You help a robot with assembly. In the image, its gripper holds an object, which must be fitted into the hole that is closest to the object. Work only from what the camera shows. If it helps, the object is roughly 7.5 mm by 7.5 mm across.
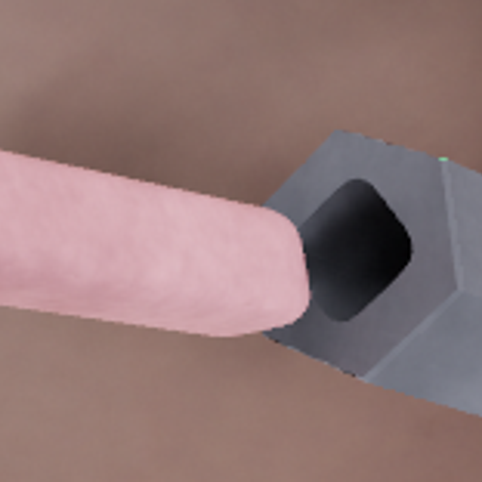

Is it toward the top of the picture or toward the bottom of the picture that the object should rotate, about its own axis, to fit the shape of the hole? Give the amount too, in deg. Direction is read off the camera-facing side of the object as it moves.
Up, 29 degrees
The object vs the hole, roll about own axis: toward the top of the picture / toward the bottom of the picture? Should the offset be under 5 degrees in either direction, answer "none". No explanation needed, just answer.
Down
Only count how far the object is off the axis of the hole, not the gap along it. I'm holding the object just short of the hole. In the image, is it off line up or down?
down
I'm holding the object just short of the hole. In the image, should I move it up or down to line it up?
up
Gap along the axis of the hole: 6 mm
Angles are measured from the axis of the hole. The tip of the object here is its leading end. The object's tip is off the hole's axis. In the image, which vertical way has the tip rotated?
Up
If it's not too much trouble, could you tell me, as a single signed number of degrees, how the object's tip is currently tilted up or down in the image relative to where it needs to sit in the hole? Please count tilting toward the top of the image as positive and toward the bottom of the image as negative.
+5°
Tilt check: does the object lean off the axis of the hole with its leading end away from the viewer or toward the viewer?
Away
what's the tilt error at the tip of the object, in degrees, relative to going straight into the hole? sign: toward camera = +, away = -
-5°
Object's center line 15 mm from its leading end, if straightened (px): (112, 224)
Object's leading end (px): (271, 278)
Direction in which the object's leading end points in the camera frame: [0.75, 0.20, 0.63]
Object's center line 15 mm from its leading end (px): (122, 251)
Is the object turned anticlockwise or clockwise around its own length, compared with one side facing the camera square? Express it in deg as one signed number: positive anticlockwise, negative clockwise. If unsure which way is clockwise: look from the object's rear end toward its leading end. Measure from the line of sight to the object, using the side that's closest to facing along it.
21
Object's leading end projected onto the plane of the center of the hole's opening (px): (328, 297)
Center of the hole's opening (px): (348, 249)
